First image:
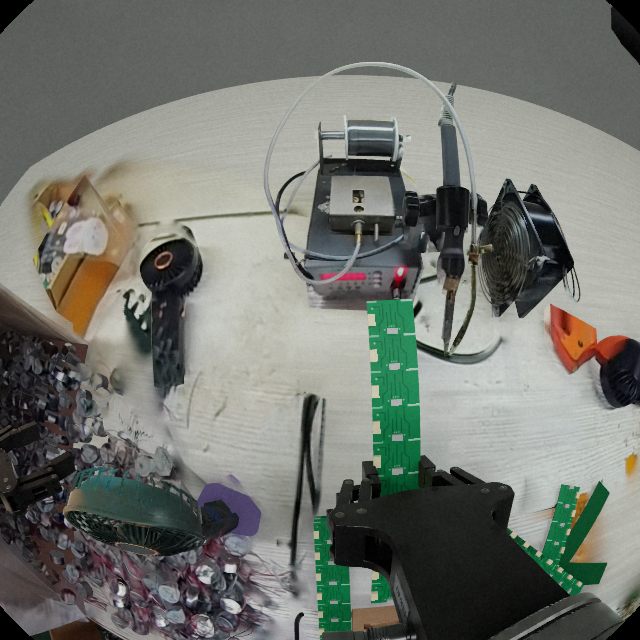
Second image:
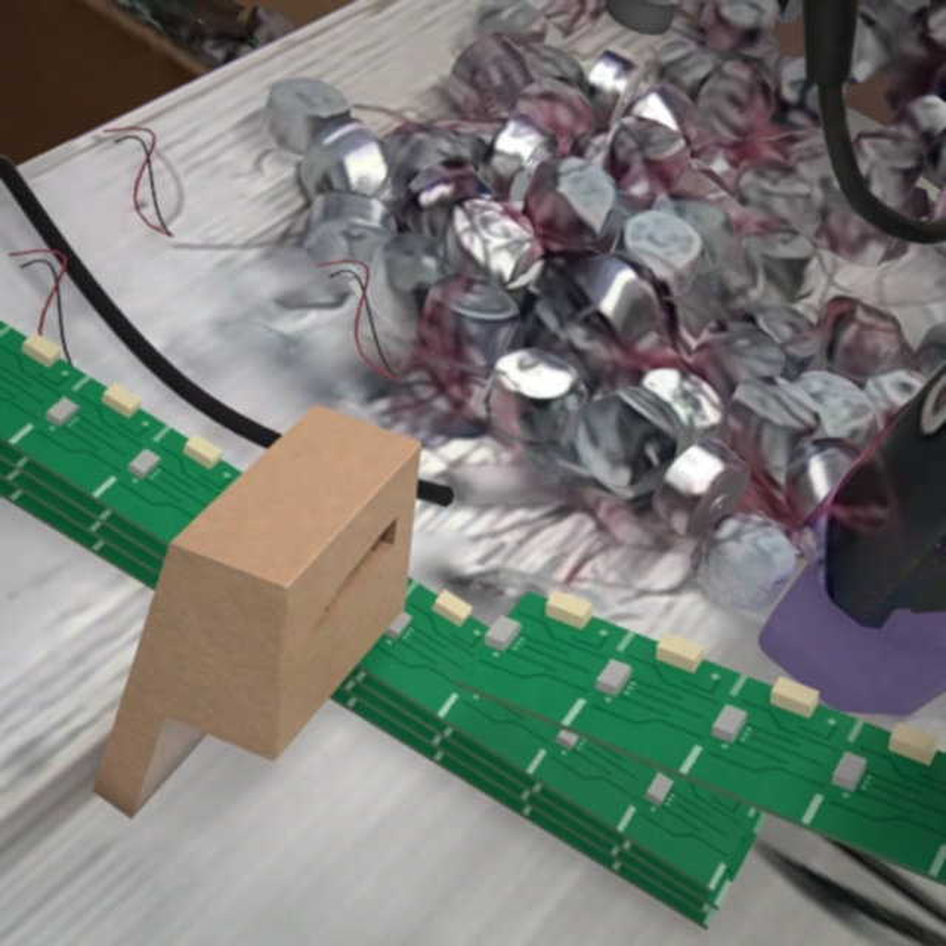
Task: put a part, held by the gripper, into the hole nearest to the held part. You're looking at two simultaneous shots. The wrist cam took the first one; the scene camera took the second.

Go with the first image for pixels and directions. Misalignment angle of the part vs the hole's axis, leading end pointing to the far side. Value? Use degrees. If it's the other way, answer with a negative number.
0

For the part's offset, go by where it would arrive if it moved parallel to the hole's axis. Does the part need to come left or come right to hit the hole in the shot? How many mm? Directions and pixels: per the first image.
Left, 3.9 mm

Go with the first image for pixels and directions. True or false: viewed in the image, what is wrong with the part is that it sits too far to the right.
True

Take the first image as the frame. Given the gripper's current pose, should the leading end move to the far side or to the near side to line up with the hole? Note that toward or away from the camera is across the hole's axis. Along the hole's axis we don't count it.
Far side

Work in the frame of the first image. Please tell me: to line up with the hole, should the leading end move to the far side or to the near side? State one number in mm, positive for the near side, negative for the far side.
-1.7

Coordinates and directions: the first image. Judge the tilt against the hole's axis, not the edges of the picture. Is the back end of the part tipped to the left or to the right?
right
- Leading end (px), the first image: (391, 602)
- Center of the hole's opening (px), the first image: (385, 624)
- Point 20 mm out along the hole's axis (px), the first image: (385, 609)
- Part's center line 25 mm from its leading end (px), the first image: (393, 579)
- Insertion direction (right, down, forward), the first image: [0.06, 0.97, -0.21]
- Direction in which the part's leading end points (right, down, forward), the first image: [0.03, 0.98, -0.20]
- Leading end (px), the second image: (491, 632)
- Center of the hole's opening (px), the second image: (355, 575)
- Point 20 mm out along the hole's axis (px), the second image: (449, 611)
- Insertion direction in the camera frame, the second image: [-0.90, -0.32, 0.30]
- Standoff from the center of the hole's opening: 30.3 mm
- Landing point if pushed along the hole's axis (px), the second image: (346, 577)
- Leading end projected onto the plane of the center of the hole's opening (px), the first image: (390, 626)

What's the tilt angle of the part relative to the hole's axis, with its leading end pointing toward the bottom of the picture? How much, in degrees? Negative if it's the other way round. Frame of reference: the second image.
-1
